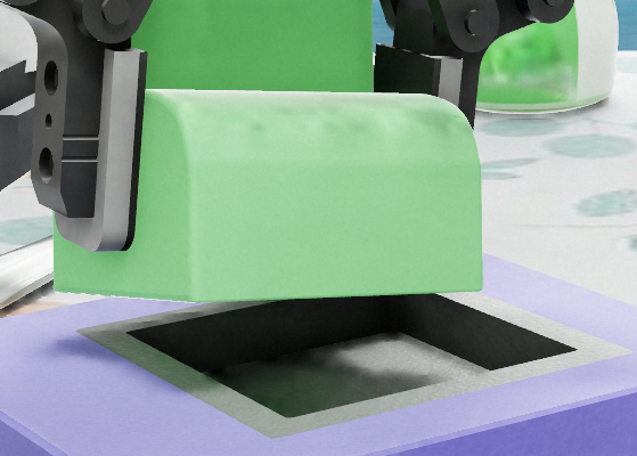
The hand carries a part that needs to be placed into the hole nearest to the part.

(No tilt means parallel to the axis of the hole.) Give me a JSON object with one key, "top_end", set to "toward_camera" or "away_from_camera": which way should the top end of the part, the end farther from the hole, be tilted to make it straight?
{"top_end": "toward_camera"}
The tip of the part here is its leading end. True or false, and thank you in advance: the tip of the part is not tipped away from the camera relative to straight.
True
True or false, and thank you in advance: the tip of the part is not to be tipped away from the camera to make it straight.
False
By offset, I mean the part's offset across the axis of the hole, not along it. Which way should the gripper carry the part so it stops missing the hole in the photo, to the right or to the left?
It should carry it to the right.
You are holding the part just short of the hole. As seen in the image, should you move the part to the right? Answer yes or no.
Yes
